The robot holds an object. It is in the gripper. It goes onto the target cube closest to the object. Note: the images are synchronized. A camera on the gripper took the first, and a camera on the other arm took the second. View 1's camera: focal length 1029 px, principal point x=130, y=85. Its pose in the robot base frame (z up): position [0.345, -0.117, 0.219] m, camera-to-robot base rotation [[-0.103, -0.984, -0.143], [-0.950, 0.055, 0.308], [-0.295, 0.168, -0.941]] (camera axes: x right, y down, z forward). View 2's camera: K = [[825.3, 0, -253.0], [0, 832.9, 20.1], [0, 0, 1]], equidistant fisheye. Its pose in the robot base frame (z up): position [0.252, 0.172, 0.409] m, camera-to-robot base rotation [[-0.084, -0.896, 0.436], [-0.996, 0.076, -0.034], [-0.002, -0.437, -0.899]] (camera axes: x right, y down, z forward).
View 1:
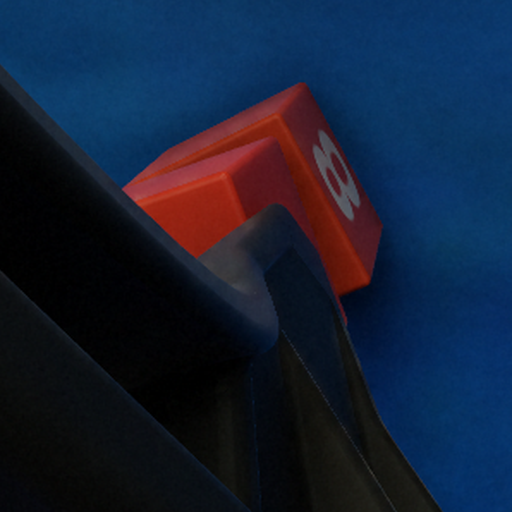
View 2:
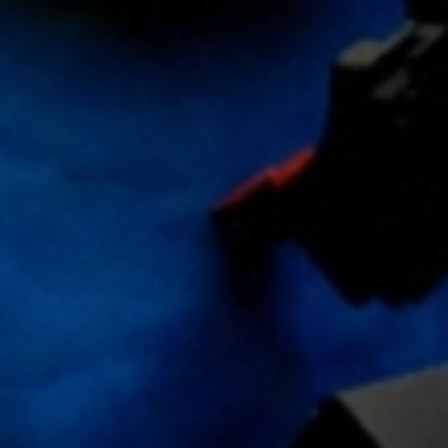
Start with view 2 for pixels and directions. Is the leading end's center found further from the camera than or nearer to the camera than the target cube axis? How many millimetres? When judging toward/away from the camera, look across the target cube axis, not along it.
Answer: Nearer, 2.2 mm

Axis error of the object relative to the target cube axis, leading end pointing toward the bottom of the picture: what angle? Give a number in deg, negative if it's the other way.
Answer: 4

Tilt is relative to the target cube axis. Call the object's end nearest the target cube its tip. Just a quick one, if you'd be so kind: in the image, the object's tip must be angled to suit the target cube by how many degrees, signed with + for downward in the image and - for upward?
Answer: -4°

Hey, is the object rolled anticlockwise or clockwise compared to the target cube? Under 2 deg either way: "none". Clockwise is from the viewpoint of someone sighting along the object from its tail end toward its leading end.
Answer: Clockwise

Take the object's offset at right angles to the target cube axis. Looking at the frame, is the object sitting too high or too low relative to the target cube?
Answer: Too low
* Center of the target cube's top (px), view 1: x=239, y=237
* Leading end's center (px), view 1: x=222, y=257
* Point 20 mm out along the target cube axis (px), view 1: x=211, y=282
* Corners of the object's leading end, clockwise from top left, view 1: x=102, y=195, x=277, y=133, x=350, y=324, x=170, y=374
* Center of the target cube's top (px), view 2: x=271, y=207
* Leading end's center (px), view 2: x=274, y=209
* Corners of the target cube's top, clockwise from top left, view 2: x=236, y=199, x=273, y=166, x=304, y=216, x=268, y=250
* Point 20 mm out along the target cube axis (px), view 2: x=294, y=196
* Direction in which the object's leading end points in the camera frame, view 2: [0.05, 0.49, 0.87]
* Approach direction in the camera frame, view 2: [0.00, 0.44, 0.90]
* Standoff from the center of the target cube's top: 4.6 mm
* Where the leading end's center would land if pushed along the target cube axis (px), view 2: x=268, y=211
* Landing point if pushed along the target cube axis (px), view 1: x=228, y=247

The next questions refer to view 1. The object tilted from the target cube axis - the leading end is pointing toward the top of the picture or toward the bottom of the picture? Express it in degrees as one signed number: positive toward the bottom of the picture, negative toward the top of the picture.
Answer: 4

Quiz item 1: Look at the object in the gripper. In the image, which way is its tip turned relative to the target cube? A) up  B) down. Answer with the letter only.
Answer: B
